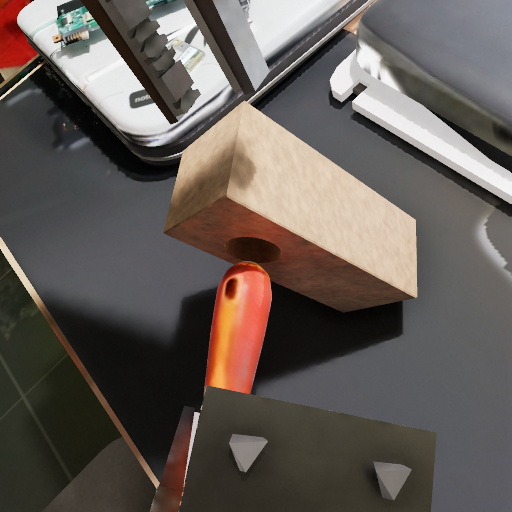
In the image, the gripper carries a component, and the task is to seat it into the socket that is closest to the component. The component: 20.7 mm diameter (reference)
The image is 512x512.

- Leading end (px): [249, 265]
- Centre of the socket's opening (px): [252, 250]
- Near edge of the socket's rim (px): [254, 237]
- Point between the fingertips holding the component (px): [221, 432]
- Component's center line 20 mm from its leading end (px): [241, 314]
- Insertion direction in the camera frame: [0.13, -0.90, 0.42]
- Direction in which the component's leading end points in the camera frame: [0.16, -0.90, 0.41]
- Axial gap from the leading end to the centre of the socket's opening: 4.4 mm
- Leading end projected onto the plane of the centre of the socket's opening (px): [251, 255]

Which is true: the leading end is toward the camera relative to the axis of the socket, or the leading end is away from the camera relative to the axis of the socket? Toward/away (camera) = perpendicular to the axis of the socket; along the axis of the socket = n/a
Away
